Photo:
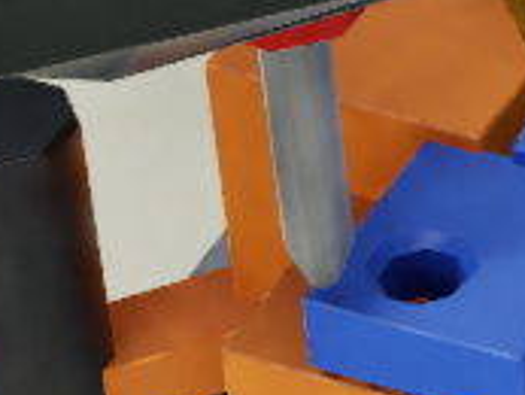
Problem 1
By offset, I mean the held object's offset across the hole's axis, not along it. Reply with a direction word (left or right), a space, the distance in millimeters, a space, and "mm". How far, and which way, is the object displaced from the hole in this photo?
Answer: left 8.7 mm

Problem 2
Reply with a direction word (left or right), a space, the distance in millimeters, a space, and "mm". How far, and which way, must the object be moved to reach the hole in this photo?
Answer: right 8.7 mm

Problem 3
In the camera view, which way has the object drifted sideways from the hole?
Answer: To the left

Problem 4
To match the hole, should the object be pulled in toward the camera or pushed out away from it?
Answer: Pushed out

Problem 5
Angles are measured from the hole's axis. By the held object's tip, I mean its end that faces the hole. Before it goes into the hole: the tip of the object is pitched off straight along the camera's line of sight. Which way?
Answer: Away from the lens

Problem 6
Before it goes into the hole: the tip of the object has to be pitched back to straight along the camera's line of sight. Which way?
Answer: Toward the lens

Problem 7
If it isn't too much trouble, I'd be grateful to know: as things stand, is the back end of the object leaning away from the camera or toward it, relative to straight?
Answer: Toward
